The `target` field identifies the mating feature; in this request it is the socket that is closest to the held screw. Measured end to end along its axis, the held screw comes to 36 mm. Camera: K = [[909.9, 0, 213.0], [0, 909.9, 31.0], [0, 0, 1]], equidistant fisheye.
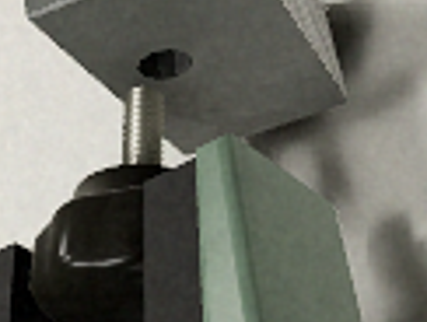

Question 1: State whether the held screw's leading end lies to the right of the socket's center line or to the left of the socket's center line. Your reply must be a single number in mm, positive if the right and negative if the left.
-3.6
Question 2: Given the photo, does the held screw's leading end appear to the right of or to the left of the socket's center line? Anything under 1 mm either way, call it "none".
left
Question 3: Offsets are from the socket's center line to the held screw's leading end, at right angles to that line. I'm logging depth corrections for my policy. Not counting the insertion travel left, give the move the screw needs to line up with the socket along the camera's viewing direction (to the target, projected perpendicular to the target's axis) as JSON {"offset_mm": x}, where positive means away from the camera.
{"offset_mm": -5.8}
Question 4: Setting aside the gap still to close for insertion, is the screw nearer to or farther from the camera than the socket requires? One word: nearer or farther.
farther
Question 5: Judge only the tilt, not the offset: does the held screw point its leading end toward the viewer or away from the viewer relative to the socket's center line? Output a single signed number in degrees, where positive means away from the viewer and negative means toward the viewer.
8
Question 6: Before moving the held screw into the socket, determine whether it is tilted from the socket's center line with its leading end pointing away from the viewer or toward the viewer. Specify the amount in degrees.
8° away
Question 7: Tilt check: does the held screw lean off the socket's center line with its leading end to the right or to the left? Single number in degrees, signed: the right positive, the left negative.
6
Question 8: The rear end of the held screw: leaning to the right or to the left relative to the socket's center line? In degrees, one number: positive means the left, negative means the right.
6
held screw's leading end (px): x=143, y=99
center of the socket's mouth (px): x=165, y=64
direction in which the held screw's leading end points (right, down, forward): [-0.03, -0.73, 0.68]
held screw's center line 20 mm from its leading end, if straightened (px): x=159, y=228
